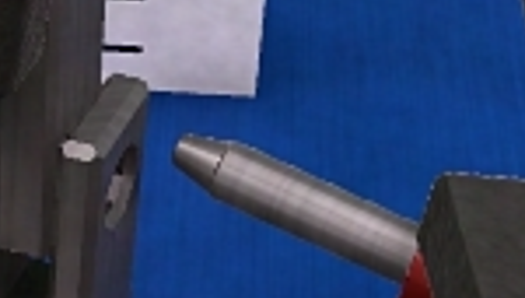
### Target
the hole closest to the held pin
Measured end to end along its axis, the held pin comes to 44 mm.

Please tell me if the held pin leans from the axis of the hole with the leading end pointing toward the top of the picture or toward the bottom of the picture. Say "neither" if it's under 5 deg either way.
up
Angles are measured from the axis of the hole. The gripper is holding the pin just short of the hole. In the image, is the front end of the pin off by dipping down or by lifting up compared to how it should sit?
up
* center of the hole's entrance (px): [120, 185]
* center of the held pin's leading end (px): [177, 148]
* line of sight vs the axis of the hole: 75.6 deg
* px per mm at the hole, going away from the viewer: 3.1
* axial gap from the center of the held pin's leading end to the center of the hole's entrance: 3.3 mm
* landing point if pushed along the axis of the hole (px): [138, 137]
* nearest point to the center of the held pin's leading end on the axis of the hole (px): [159, 196]
